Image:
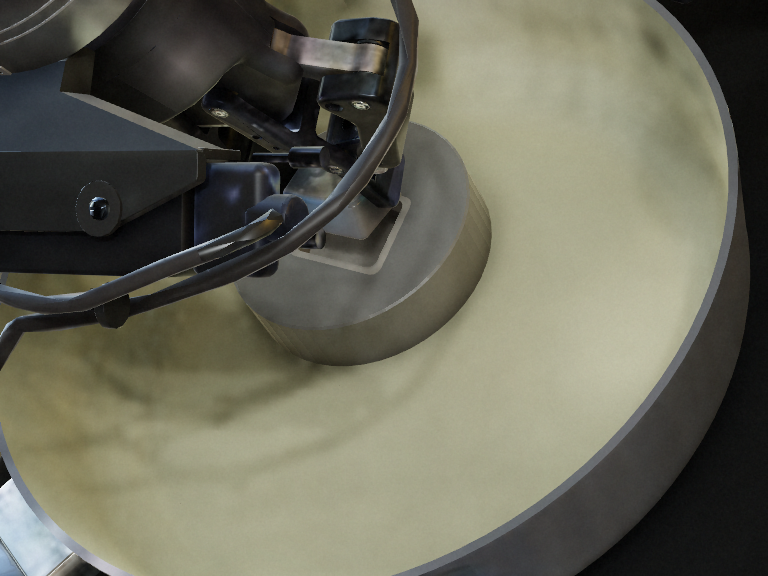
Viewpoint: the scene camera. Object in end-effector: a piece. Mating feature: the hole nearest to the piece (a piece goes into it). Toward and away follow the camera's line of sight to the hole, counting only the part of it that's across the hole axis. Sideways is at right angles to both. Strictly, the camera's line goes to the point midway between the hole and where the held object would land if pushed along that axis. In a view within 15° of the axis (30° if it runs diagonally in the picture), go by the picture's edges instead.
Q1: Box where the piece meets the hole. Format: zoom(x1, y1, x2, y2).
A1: zoom(290, 90, 480, 280)
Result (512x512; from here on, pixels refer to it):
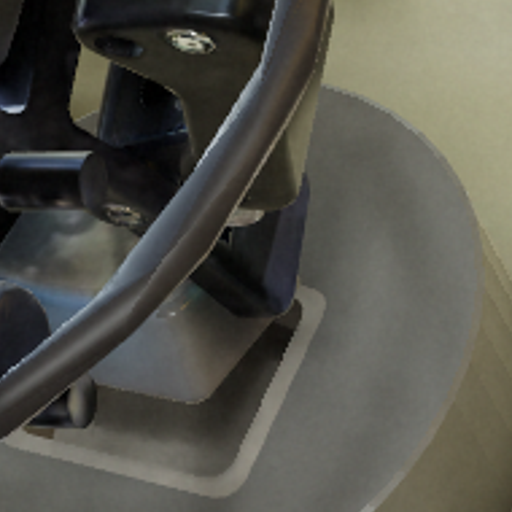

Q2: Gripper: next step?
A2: Swing the piece's rear end 13° to the left and 12° toward the viewer, pivoting on its lower end. Shift the piece 2.2 mm to the left and 1.9 mm away from the viewer. Then guide it straight in.
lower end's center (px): [147, 314]
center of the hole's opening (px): [151, 348]
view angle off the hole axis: 44°
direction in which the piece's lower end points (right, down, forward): [0.24, 0.78, 0.57]
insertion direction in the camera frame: [0.37, 0.56, 0.75]
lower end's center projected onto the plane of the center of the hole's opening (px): [169, 348]
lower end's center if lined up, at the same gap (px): [128, 314]
